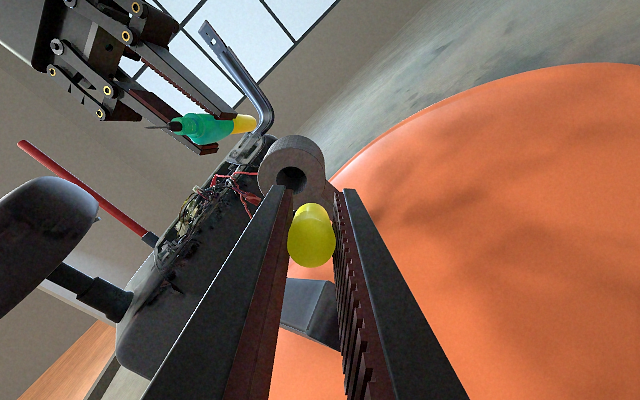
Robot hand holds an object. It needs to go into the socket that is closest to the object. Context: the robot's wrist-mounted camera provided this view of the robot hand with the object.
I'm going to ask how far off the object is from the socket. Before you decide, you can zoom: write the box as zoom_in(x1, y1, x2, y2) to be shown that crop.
zoom_in(170, 90, 450, 370)
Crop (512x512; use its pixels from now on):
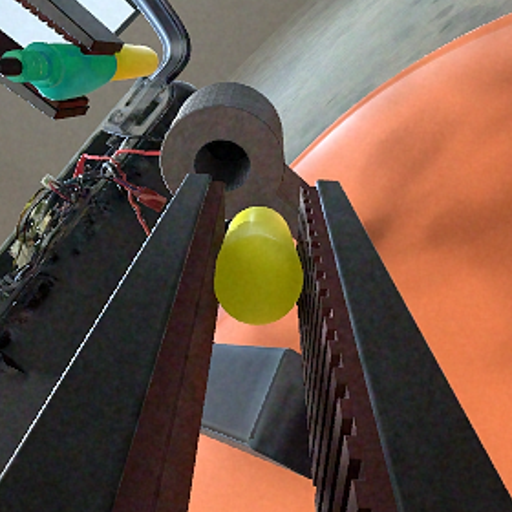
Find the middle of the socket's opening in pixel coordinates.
(222, 166)
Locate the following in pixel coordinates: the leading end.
(258, 237)
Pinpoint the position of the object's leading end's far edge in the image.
(254, 268)
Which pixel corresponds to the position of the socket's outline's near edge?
(225, 139)
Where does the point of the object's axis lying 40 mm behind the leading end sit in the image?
(258, 273)
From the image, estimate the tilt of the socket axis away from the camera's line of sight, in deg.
24°
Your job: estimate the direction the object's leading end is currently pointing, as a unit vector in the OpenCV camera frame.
[-0.03, -0.08, 1.00]
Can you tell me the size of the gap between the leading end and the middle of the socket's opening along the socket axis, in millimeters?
35 mm
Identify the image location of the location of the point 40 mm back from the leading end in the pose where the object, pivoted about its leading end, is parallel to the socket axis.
(253, 350)
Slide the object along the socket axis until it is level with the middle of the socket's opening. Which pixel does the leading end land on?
(261, 180)
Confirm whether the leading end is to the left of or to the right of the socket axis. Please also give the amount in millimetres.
Right, 13 mm
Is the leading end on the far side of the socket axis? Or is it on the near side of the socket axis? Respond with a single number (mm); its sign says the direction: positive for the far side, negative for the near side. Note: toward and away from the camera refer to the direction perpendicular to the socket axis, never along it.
3
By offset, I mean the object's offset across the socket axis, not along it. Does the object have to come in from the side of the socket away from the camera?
Yes
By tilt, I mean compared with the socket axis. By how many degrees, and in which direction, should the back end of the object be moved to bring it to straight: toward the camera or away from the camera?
23°, away from the camera
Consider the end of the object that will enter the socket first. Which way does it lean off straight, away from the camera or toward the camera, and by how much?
Away from the camera, 23°
